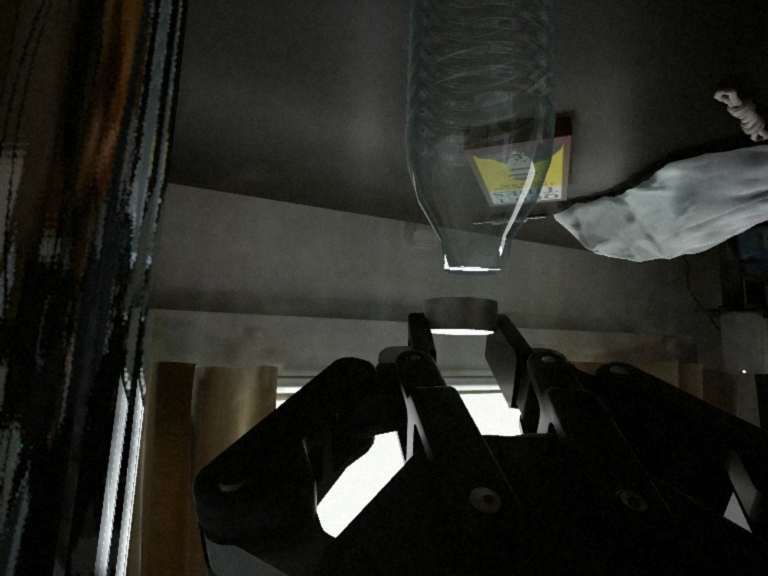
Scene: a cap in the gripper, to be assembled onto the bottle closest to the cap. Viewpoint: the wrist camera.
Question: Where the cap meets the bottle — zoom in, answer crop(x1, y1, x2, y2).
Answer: crop(370, 190, 560, 380)
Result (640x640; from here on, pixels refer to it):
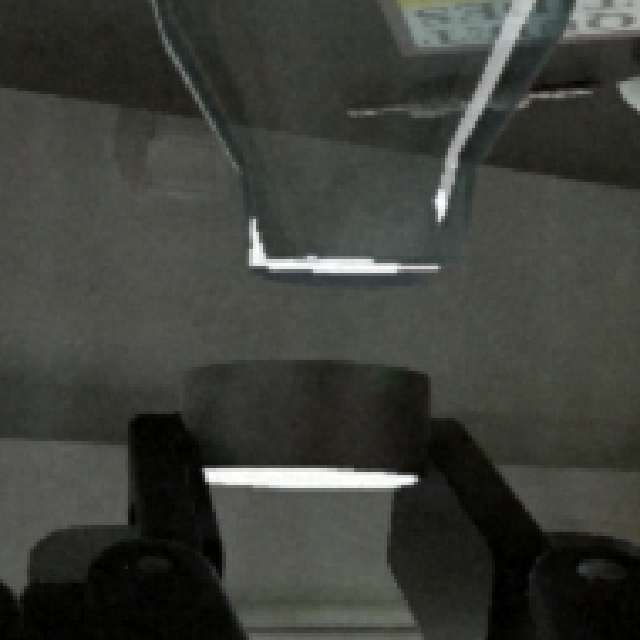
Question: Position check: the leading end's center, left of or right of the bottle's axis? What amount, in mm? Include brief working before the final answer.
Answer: Leading end at [303, 379], bottle at [355, 271]
Gap along the axis ≈ 13.0 mm
Pushed straight on, it lands at [304, 273]
Its miss has a component of 50.8 px left
Scale that way ≈ 8.44 px/mm
Offset = 50.8 / 8.44 = 6.0 mm
So: 6.0 mm left
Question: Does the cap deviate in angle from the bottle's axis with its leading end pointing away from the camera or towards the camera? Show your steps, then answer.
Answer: If it were straight, the cap would be seen about 84° from end-on
It's seen about 82° from end-on
Its back end leans 84 - 82 = 2° towards the camera, so its leading end points away from the camera
So: away
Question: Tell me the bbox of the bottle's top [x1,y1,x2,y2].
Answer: [248, 251, 464, 288]
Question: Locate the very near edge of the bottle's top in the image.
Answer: [357, 251]
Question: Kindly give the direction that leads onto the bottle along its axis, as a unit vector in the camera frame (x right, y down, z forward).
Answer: [0.04, -0.99, 0.13]
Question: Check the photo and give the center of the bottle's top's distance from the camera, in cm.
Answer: 16.6 cm
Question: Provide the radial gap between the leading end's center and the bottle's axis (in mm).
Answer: 6.2
